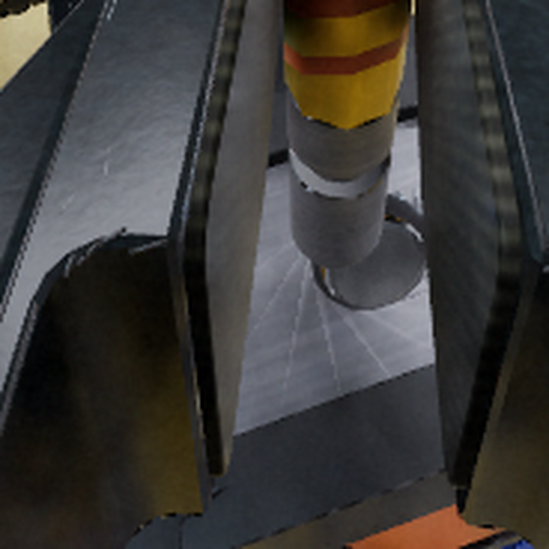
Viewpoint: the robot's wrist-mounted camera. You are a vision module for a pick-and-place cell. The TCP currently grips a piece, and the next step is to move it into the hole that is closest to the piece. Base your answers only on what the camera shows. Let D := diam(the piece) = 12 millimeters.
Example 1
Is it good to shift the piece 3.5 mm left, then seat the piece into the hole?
Not yet. That move goes the wrong way. Tilt the piece's tail end 11 degrees left and 8 degrees away from the camera, pivoting on its leading end. Move the piece 3.5 mm right. Then slide it straight in.
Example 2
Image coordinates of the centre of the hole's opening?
[369, 248]
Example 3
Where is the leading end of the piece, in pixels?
[335, 232]
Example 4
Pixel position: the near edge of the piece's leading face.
[348, 271]
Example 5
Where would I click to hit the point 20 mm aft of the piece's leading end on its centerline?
[339, 153]
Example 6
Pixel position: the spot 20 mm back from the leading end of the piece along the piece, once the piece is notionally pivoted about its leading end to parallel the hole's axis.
[300, 145]
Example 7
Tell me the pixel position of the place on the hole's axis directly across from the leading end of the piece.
[358, 217]
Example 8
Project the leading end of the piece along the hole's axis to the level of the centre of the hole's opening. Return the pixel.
[347, 263]
